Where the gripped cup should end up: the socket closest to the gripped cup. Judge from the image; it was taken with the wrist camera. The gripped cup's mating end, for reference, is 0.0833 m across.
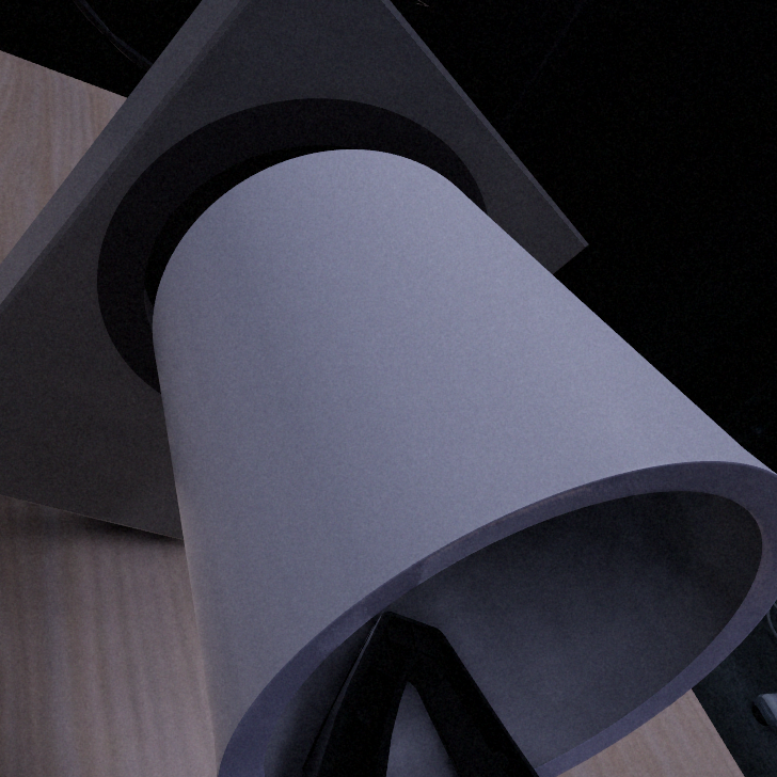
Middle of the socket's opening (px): (309, 294)
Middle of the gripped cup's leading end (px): (338, 326)
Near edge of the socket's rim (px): (258, 155)
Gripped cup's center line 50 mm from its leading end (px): (415, 470)
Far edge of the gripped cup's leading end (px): (378, 440)
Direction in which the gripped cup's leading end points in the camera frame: [-0.35, -0.62, 0.70]
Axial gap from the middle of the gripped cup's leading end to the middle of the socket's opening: 30.7 mm
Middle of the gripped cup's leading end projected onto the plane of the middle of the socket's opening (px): (310, 251)
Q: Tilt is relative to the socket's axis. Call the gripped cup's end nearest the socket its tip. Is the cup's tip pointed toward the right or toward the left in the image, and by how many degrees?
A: Toward the left, 5°
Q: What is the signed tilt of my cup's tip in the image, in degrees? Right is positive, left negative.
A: -5°
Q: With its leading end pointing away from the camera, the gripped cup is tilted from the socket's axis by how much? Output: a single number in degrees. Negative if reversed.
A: 7
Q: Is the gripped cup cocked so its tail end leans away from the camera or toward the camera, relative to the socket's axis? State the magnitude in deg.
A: Toward, 7°
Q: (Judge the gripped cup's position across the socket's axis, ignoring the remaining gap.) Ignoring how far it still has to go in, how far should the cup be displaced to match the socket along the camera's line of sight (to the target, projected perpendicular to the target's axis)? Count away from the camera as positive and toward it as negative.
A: +13.7 mm
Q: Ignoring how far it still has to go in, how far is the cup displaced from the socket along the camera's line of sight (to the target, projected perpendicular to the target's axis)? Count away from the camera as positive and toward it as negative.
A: -13.7 mm
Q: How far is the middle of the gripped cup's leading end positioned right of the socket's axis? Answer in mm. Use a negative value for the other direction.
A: 4.2
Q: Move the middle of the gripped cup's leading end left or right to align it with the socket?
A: Left
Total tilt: 8°
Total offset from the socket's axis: 14.3 mm
